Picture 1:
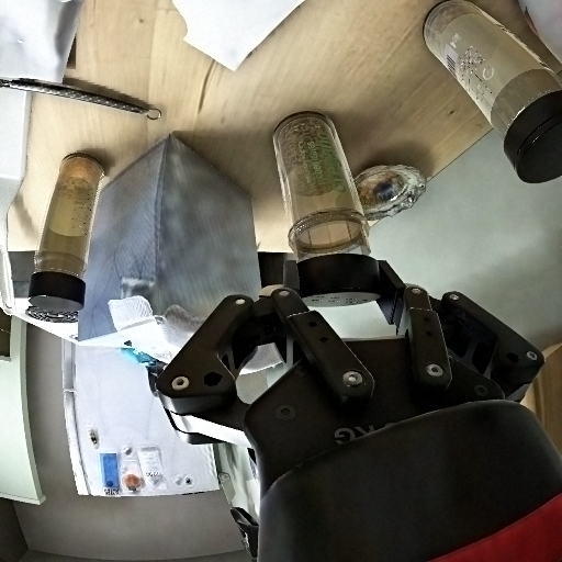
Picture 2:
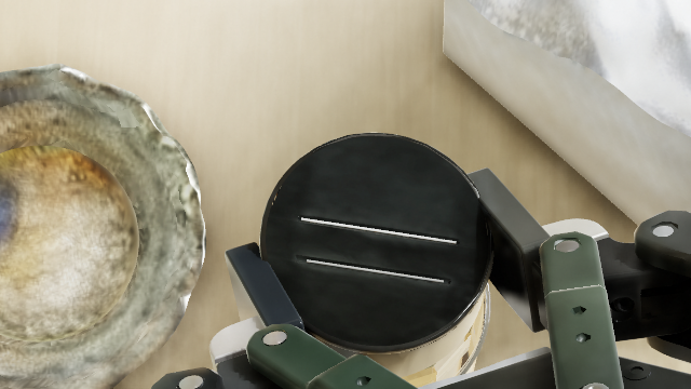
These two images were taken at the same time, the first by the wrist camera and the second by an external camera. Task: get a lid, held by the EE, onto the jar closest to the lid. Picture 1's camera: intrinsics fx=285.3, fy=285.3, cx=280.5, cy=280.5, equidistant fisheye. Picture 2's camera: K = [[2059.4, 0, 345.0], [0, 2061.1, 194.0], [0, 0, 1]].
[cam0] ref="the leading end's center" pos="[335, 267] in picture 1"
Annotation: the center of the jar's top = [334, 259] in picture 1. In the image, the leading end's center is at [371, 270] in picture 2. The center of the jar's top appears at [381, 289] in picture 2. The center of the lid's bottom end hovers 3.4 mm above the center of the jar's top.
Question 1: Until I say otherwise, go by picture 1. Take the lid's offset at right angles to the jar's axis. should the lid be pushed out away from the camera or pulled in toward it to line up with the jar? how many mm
pulled in toward the camera, 4.0 mm
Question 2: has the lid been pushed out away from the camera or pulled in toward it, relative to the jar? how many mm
pushed out away from the camera, 4.0 mm
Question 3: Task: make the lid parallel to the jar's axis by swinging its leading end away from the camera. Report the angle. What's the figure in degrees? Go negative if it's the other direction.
2.7
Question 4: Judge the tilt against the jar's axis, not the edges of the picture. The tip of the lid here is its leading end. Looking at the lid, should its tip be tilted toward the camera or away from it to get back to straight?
away
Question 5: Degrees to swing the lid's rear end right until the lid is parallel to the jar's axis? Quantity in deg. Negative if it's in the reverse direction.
6.7
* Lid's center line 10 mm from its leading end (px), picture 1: [336, 284]
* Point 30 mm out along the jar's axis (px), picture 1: [343, 310]
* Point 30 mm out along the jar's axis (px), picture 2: [380, 256]
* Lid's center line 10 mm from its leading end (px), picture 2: [374, 255]
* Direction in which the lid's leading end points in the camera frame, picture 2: [-0.05, 0.37, 0.93]
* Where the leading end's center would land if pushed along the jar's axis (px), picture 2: [371, 274]
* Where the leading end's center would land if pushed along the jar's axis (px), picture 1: [334, 261]
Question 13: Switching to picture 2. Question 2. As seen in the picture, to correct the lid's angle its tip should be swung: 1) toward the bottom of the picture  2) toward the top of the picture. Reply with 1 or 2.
2
